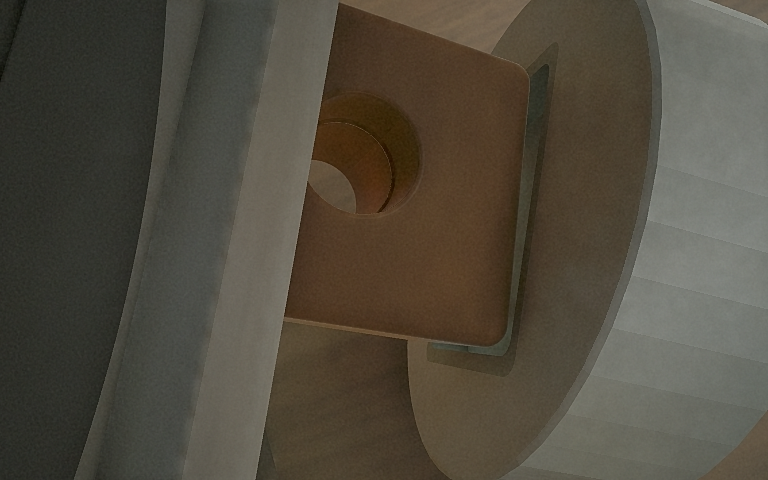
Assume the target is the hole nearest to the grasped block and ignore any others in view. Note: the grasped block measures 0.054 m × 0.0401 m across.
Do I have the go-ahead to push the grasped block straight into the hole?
No. Tilt the grasped block's tail end 7 degrees away from the camera, pivoting on its leading end. Shift the grasped block 5 mm away from the camera. Then slide it straight in.
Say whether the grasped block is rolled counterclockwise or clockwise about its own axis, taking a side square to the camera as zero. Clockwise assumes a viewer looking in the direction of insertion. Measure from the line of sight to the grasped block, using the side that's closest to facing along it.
Counterclockwise
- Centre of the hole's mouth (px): [482, 221]
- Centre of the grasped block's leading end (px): [472, 219]
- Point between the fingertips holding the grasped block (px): [227, 176]
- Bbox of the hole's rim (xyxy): [430, 57, 551, 357]
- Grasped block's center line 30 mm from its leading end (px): [338, 188]
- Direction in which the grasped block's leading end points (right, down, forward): [0.93, 0.20, 0.30]
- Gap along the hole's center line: 4 mm
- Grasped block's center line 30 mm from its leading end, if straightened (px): [336, 184]
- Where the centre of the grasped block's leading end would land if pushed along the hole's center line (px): [490, 224]
